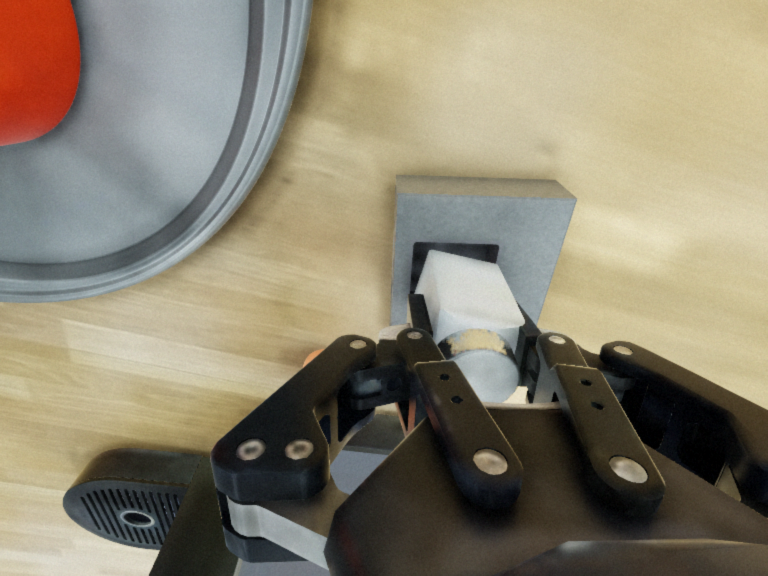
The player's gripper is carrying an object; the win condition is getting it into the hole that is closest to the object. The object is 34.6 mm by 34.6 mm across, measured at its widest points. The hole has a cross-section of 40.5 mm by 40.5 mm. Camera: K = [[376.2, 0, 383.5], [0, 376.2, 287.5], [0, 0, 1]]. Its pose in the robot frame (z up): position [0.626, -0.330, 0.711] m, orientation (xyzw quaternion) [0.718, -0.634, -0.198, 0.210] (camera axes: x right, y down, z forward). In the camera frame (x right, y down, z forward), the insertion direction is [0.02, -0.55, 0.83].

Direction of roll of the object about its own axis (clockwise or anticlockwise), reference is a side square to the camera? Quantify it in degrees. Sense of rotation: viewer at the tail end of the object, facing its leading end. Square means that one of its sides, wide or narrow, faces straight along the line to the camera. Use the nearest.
clockwise, 31°
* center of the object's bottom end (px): (452, 286)
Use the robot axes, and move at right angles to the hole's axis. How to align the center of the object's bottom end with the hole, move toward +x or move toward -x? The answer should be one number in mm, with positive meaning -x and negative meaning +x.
-2
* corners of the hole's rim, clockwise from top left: (413, 241), (500, 244), (484, 313), (408, 310)
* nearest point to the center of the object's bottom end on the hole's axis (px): (451, 282)
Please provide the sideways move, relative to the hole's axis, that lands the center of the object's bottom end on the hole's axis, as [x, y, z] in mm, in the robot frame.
[2.2, 0.7, 0.0]
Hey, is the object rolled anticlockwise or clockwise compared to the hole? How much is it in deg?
clockwise, 12°
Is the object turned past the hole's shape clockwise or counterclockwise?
clockwise
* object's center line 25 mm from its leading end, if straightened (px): (459, 316)
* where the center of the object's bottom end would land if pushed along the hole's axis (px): (451, 283)
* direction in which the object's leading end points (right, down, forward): [0.02, -0.54, 0.84]
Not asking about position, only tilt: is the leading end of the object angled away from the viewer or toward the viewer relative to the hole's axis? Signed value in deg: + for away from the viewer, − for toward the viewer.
1
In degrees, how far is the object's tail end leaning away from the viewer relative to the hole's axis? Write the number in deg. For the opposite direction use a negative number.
-1
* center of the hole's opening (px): (451, 279)
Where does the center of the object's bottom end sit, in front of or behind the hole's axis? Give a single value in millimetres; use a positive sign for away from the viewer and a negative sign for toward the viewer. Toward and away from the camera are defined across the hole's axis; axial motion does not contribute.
2
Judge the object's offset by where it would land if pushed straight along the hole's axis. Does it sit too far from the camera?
Yes.
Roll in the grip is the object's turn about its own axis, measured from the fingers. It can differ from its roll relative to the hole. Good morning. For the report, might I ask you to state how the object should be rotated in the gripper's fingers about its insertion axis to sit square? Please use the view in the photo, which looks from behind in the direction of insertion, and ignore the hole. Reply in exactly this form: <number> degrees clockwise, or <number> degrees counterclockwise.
12 degrees counterclockwise
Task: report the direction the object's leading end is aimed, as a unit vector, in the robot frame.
[-0.02, 0.00, -1.00]
